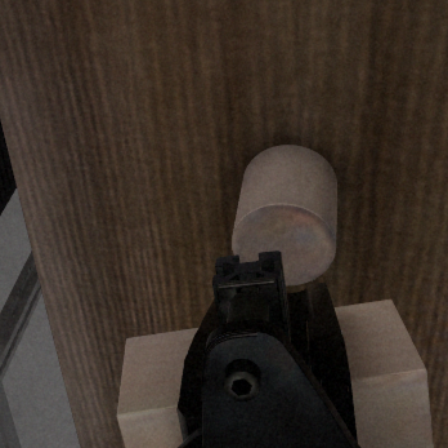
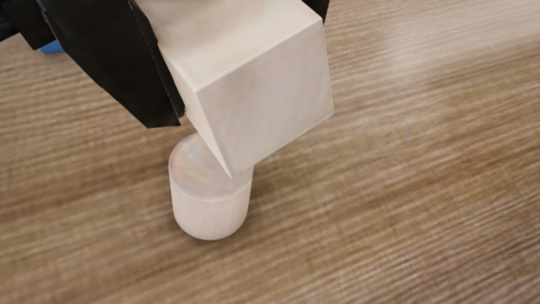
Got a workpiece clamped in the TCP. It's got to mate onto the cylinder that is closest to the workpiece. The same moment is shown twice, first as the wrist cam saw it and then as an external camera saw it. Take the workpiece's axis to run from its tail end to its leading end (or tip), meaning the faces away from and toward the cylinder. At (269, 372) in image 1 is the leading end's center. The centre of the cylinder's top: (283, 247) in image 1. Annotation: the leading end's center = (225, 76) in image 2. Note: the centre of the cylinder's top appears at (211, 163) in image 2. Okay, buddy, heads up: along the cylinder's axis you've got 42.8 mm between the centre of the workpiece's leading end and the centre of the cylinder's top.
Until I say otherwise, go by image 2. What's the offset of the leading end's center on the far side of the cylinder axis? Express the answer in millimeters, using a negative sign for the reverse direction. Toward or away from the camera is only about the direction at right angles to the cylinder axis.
+1
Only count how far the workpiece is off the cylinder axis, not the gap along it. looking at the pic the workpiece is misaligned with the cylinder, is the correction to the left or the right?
to the left
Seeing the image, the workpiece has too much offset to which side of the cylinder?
The right
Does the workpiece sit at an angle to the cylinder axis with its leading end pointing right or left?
right
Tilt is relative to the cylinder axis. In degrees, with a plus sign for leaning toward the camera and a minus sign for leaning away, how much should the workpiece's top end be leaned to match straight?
+3°
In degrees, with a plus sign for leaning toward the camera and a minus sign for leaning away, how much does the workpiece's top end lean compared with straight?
-3°
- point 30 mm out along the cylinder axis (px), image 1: (275, 323)
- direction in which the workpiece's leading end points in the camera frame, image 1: [-0.07, -0.39, 0.92]
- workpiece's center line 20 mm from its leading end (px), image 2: (205, 17)
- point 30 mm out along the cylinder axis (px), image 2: (212, 107)
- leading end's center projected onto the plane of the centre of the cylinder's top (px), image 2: (221, 162)
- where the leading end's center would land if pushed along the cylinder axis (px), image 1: (281, 256)
